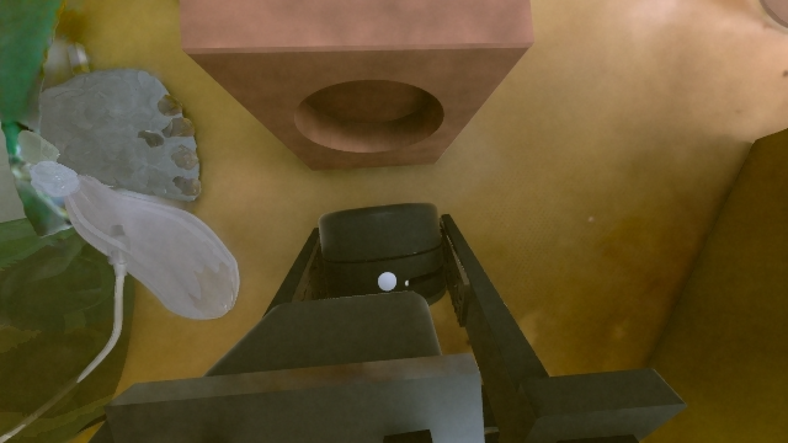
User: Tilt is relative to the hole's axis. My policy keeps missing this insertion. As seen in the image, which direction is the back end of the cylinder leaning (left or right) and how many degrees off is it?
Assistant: Right, 2 degrees
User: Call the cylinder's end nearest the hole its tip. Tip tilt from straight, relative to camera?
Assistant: 4° toward the camera.
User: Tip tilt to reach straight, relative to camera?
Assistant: 4° away from the camera.
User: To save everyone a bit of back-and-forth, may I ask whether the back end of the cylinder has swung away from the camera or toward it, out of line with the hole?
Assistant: Away
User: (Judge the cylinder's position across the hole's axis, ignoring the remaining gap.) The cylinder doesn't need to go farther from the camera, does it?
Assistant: No, it doesn't.
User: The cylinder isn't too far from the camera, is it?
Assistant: Yes, it is.
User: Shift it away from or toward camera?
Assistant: Toward
